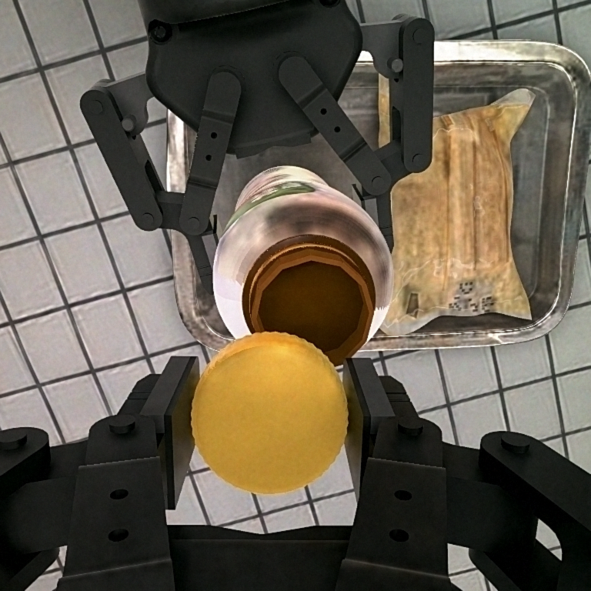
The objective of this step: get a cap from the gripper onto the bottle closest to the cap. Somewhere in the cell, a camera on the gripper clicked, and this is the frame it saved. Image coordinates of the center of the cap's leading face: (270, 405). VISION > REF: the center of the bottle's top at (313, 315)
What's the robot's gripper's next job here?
Tilt the cap's back end 9° farther from the camera, pivoting on its leading end. Shift the cap 14.5 mm right and 19.2 mm closer to the camera. Then push it straight on.

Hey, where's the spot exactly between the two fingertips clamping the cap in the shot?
(270, 399)

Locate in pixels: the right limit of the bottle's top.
(373, 308)

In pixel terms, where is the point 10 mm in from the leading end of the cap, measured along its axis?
(270, 416)

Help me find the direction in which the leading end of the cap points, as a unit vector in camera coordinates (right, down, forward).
[-0.03, -0.10, 0.99]

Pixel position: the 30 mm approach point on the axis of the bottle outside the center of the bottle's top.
(323, 353)

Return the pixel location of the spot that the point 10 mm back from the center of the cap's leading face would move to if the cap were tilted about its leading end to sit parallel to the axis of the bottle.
(270, 422)

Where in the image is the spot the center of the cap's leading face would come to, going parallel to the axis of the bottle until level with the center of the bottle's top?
(270, 386)
